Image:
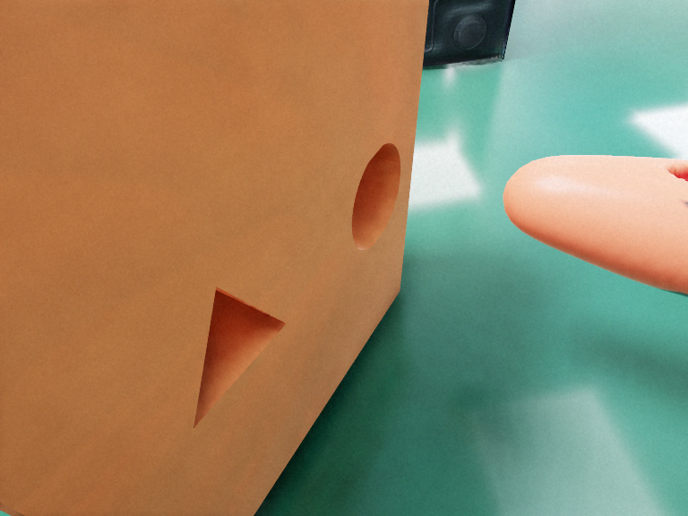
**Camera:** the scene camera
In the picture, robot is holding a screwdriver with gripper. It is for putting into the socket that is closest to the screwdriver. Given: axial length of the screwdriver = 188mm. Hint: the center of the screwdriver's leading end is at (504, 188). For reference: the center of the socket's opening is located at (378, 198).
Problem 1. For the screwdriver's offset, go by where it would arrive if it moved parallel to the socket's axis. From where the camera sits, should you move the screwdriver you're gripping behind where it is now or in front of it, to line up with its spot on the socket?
In front
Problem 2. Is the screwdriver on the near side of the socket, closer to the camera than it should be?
No
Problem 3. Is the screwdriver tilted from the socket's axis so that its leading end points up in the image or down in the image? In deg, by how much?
down, 0.4°
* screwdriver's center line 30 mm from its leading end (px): (667, 224)
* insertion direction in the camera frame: [-0.86, -0.31, 0.40]
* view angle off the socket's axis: 68.7°
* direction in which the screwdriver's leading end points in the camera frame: [-0.86, -0.30, 0.40]
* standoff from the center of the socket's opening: 28 mm
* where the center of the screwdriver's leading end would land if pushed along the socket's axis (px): (391, 163)
